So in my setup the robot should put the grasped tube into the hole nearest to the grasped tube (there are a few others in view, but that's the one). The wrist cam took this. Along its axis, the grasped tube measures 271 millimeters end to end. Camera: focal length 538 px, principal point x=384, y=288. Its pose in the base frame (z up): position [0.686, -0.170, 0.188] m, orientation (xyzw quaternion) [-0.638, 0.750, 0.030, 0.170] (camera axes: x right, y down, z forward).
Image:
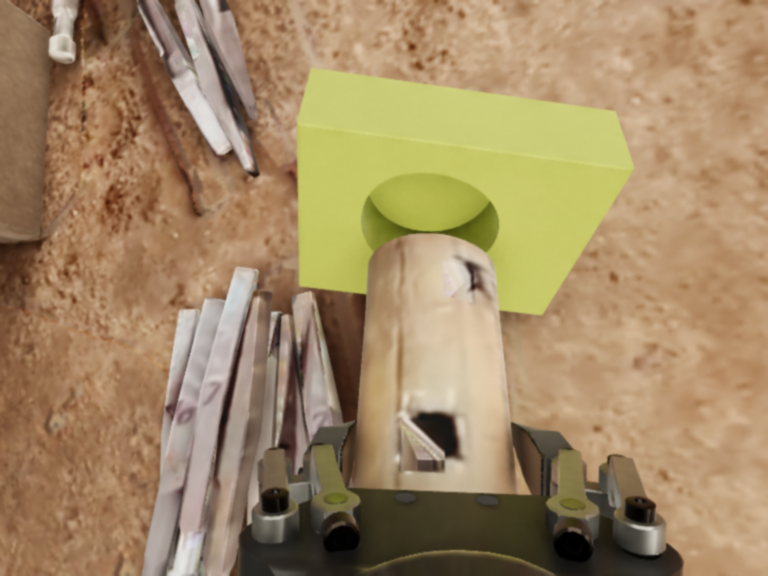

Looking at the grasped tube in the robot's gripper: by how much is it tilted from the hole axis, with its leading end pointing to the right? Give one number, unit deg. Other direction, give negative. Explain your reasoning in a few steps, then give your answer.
Leading end at x=428, y=271
50 mm back along its center line: x=429, y=363
If it were straight, that would be at x=427, y=359
The difference has a component of 2.0 px to the right
At about 2.26 px/mm, that's 2.0 / 2.26 = 0.9 mm
Its rear end leans asin(0.9 / 50) = 1° that way, so its leading end points to the left
Answer: -1

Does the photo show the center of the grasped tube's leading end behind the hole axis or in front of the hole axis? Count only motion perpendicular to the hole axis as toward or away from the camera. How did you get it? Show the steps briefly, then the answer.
Leading end at x=428, y=271, hole at x=426, y=228
Gap along the axis ≈ 4.6 mm
Pushed straight in, it lands at x=428, y=264
Its miss has a component of 36.5 px away from the viewer
Scale that way ≈ 1.38 px/mm
Offset = 36.5 / 1.38 = 26.4 mm
Answer: Behind

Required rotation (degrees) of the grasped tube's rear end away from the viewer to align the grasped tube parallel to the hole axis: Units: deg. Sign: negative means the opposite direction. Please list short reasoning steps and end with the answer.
If it were straight, the grasped tube would be seen about 51° from end-on
It's seen about 55° from end-on
Its rear end leans 55 - 51 = 4° away from the viewer, so its leading end points toward the viewer
Answer: -4

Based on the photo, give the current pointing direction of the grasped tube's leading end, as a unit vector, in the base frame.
[0.92, -0.05, -0.39]

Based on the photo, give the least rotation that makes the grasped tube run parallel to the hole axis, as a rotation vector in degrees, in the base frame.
[0, 4, 0]

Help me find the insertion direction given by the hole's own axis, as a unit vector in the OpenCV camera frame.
[0.06, -0.79, 0.60]
